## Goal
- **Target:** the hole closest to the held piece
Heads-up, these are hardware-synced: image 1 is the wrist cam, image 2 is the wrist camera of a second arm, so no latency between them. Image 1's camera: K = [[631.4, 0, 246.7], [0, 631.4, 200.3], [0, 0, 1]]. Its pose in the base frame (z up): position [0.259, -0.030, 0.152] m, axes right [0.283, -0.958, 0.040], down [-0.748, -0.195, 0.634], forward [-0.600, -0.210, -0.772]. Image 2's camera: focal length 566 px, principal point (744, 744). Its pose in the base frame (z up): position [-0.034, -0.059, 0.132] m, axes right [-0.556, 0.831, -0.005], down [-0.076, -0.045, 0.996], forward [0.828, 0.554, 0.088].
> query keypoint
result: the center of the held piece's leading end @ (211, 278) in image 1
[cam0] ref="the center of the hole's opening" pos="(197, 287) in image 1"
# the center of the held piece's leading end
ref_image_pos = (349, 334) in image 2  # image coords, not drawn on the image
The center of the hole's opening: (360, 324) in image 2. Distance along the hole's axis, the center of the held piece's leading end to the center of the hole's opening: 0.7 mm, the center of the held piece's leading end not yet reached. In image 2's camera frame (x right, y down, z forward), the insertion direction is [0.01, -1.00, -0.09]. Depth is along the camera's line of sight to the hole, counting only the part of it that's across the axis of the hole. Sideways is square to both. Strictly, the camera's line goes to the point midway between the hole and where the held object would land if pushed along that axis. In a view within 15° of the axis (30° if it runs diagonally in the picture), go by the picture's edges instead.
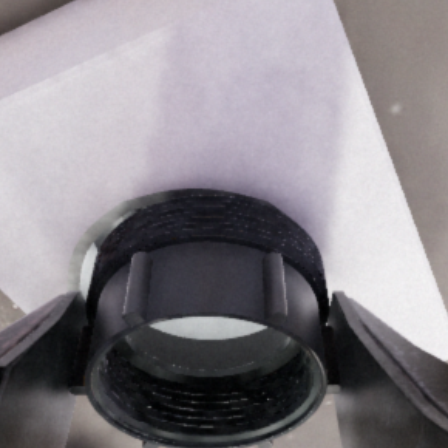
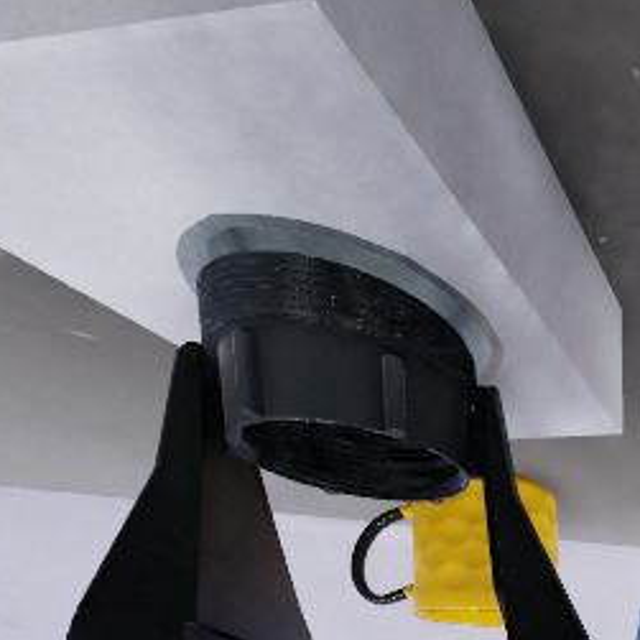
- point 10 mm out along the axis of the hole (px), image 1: (196, 318)
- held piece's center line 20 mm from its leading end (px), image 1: (209, 343)
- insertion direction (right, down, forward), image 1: [-0.04, -0.63, 0.77]
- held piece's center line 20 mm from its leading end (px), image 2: (355, 416)
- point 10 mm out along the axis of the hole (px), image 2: (362, 366)
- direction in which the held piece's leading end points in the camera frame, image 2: [-0.01, -1.00, -0.08]
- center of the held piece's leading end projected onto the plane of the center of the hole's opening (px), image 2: (349, 331)
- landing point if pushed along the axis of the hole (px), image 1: (211, 276)
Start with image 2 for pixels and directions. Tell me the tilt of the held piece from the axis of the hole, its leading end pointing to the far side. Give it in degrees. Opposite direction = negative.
1.2
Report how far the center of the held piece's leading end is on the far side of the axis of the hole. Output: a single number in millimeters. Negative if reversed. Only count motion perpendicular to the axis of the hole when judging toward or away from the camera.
5
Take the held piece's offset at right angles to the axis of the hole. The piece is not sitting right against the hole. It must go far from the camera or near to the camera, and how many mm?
Near to the camera, by 5 mm.
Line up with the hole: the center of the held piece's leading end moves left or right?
right
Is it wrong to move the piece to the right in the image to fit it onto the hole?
No
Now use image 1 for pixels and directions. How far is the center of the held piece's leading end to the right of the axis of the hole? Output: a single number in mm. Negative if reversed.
3
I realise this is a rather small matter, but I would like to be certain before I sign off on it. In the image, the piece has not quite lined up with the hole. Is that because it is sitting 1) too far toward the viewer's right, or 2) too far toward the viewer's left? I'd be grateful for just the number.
1
